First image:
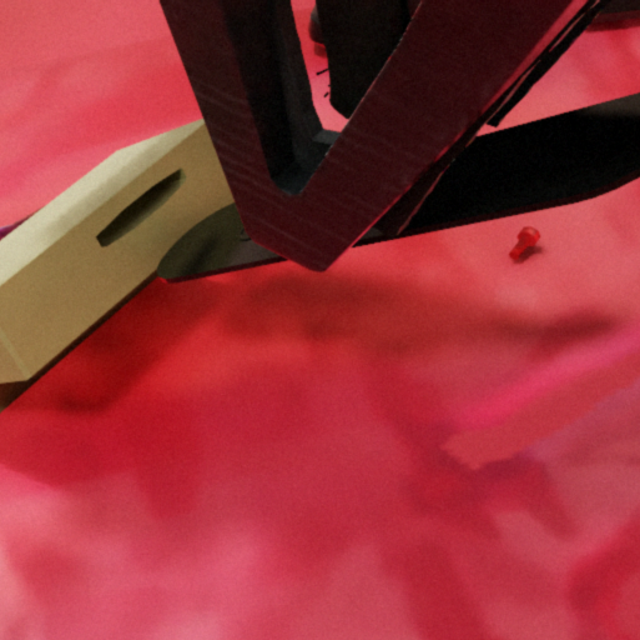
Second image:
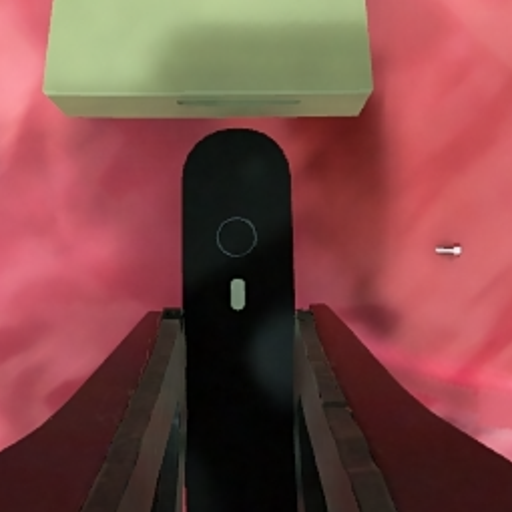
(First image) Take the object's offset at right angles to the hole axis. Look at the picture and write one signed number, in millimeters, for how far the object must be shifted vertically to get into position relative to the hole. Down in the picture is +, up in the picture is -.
-6.7 mm
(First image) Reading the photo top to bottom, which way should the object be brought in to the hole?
Toward the top
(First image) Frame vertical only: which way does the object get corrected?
Toward the top
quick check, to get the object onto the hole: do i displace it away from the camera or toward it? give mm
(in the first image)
toward the camera, 1.6 mm
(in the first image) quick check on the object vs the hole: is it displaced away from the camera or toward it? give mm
away from the camera, 1.6 mm
